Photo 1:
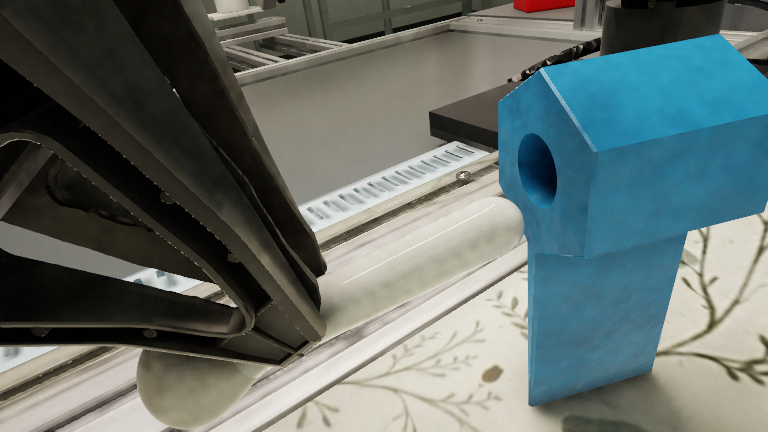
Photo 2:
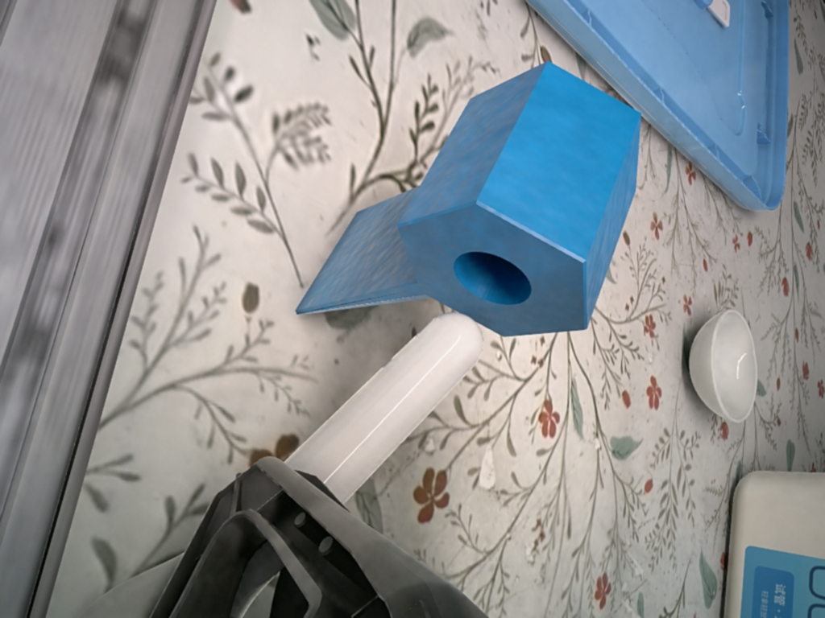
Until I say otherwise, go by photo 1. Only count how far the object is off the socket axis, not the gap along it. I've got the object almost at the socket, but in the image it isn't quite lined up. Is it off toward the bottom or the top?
bottom
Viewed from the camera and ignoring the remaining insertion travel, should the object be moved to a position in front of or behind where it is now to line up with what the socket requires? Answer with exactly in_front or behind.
behind
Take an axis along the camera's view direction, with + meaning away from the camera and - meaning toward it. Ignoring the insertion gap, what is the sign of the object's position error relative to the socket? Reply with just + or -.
-
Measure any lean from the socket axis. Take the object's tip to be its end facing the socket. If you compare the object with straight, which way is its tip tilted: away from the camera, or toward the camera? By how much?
Toward the camera, 18 degrees
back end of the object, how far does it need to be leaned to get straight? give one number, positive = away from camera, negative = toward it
-18°
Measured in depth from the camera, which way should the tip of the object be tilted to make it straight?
Away from the camera
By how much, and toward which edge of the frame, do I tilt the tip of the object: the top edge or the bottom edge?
14° toward the bottom edge
